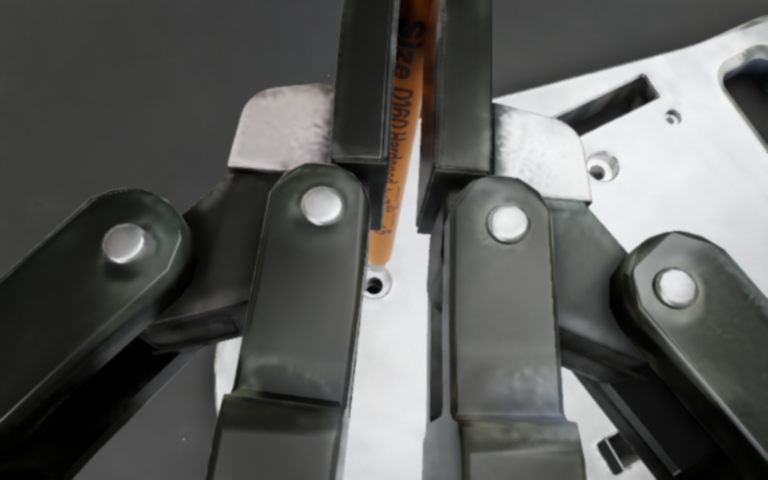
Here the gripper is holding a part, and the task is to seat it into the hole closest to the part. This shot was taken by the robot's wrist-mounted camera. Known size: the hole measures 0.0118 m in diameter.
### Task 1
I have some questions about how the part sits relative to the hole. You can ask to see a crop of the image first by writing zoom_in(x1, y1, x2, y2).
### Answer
zoom_in(310, 220, 430, 340)
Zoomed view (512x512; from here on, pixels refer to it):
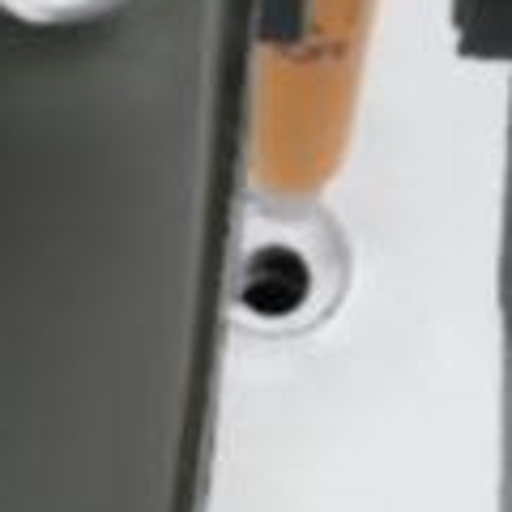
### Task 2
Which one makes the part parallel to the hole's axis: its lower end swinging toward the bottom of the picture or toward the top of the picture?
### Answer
up
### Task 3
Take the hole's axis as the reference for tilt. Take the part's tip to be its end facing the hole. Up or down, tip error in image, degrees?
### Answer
Down 5.1°
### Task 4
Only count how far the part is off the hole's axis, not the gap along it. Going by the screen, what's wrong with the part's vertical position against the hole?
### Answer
It's low
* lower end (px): [284, 197]
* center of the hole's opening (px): [275, 262]
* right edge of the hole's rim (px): [345, 263]
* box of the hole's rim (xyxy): [205, 195, 344, 331]
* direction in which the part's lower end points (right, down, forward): [-0.06, 0.38, 0.92]
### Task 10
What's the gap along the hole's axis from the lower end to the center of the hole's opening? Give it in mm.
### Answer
Unclear from nearly end-on: probably 24 to 50 mm. A look from the side would help.
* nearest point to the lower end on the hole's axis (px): [288, 136]
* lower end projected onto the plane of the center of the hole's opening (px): [272, 315]
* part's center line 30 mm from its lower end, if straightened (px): [298, 73]
